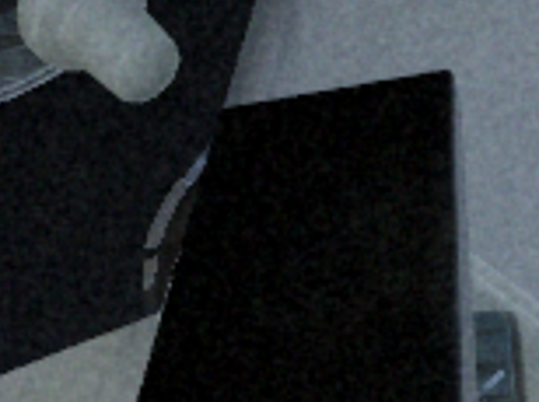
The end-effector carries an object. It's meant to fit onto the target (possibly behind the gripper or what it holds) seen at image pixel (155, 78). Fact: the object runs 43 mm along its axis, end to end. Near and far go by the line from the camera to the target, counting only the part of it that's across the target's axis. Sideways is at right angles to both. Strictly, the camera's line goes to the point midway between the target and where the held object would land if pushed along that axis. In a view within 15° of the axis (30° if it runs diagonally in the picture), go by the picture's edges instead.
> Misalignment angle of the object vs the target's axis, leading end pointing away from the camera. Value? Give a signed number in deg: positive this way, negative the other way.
15

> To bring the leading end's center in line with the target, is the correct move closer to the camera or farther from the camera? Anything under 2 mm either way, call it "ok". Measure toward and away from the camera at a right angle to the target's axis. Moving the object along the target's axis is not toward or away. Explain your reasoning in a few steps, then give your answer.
Leading end at (273, 234), target at (155, 78)
Gap along the axis ≈ 26.8 mm
Pushed straight on, it lands at (146, 107)
Its miss has a component of 14.7 px farther from the camera
Scale that way ≈ 4.87 px/mm
Offset = 14.7 / 4.87 = 3.0 mm
So: Closer

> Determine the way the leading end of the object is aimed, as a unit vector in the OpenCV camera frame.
[-0.57, -0.40, 0.71]

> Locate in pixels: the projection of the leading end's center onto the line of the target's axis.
(286, 204)
